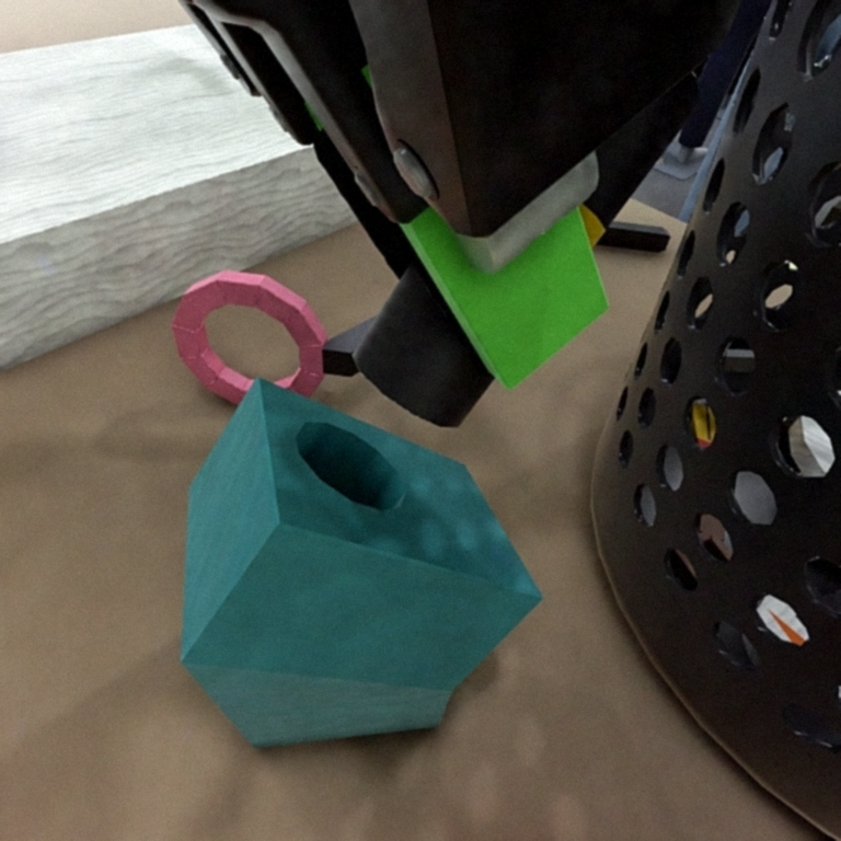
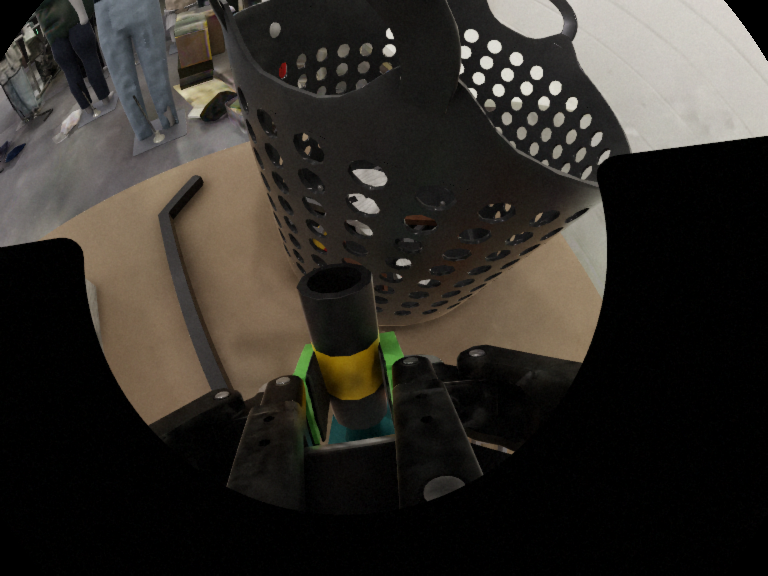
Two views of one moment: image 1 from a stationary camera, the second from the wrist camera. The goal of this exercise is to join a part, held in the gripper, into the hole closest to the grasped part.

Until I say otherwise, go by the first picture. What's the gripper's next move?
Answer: Move the part 4.3 mm toward the camera. Then guide it straight in.
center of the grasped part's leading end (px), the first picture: [407, 388]
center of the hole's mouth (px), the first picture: [352, 463]
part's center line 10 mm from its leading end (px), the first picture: [434, 349]
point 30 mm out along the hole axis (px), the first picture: [434, 350]
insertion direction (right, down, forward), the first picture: [-0.57, 0.76, 0.32]
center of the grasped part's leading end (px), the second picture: [360, 407]
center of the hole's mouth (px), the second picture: [371, 433]
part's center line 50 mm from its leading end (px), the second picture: [342, 325]
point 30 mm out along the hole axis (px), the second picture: [365, 397]
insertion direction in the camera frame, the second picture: [0.06, 0.87, 0.48]
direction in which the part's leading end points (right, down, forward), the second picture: [0.08, 0.87, 0.49]
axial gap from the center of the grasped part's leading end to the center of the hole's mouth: 19.3 mm
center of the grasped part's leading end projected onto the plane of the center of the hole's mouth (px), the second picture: [364, 430]
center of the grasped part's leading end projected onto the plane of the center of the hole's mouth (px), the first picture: [357, 456]
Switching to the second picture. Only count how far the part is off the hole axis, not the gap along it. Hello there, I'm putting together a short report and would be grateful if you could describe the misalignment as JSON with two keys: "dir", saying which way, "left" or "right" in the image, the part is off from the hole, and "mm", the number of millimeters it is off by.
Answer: {"dir": "left", "mm": 3.1}
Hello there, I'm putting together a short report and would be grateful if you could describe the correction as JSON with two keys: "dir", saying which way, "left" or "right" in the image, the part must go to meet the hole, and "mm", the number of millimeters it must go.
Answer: {"dir": "right", "mm": 3.1}
